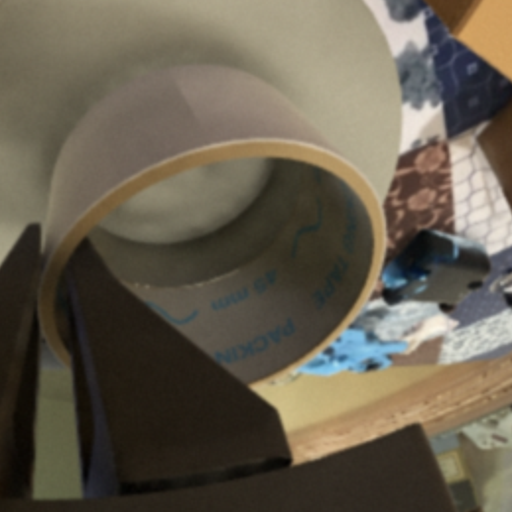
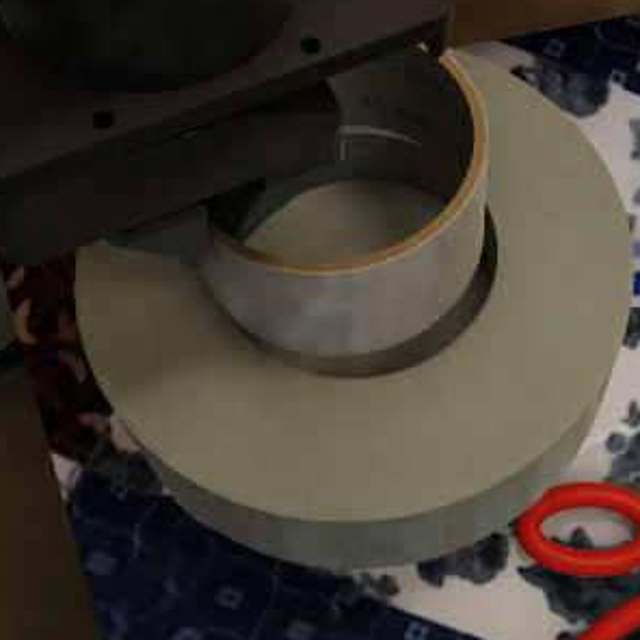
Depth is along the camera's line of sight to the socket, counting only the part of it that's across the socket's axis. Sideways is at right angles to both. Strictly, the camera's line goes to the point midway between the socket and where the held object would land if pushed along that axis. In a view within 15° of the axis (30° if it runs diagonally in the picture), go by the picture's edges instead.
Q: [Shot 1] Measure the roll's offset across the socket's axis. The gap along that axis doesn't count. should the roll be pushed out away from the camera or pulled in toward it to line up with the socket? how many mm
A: pushed out away from the camera, 4.2 mm
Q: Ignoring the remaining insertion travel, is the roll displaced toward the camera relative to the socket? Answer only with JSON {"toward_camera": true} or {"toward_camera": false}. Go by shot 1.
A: {"toward_camera": true}
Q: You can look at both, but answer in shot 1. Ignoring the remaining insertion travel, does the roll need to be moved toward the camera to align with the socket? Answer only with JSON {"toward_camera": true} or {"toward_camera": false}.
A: {"toward_camera": false}
